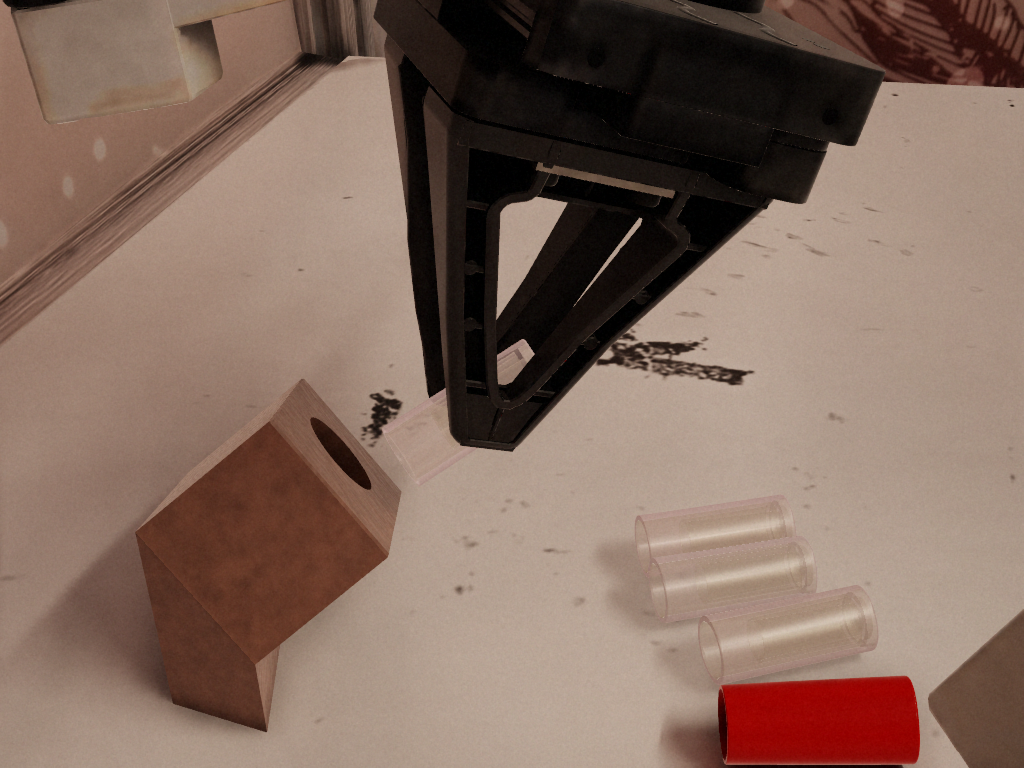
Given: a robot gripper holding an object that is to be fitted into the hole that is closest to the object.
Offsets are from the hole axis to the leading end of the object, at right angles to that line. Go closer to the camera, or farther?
Farther.

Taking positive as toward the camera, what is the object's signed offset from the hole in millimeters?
+8.5 mm

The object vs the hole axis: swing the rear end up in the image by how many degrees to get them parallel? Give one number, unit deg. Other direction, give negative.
6

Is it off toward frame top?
No

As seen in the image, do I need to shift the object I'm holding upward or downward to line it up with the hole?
upward

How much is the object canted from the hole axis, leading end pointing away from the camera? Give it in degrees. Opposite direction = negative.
-5

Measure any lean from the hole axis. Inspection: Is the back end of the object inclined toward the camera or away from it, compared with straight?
The back end is inclined 5° away from the camera.

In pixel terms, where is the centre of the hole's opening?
(341, 453)

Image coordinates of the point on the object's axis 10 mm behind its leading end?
(439, 432)

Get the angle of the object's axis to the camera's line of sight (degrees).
85°

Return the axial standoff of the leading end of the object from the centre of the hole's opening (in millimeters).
11.4 mm

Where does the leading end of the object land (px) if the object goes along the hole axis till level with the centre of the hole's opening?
(360, 489)
